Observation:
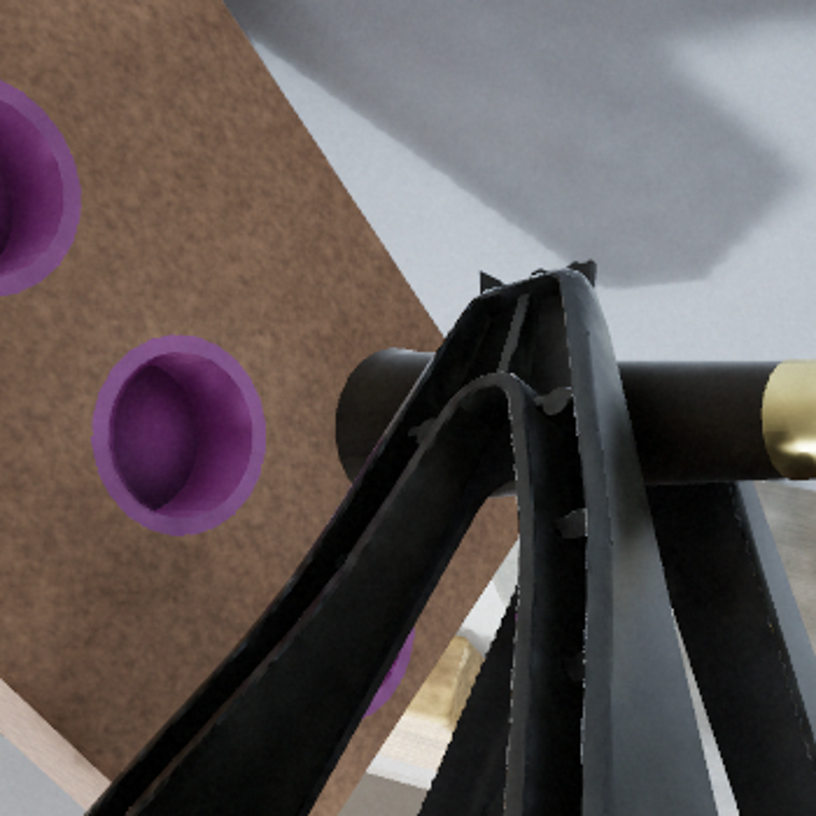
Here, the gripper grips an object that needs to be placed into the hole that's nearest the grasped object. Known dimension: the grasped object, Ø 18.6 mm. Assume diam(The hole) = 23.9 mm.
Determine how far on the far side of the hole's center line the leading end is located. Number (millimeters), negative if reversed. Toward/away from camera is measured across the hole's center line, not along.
-4.4

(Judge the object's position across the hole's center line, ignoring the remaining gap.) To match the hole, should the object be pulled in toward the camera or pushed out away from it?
Pushed out

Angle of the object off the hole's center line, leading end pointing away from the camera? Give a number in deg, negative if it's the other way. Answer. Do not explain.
1

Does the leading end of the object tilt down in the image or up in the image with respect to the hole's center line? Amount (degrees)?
up, 1°

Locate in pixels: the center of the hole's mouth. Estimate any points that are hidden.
x=183, y=435

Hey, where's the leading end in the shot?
x=386, y=429

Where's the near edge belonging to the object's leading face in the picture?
x=327, y=431

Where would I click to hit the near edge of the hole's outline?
x=108, y=438

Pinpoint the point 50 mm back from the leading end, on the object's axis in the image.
x=754, y=420

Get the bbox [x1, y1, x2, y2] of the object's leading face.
[327, 354, 440, 503]

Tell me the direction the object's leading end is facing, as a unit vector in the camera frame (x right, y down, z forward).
[-0.73, 0.02, 0.68]

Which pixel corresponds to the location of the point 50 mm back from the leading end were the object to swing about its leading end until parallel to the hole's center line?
x=757, y=413

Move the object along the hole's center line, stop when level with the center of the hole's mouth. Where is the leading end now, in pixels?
x=156, y=438
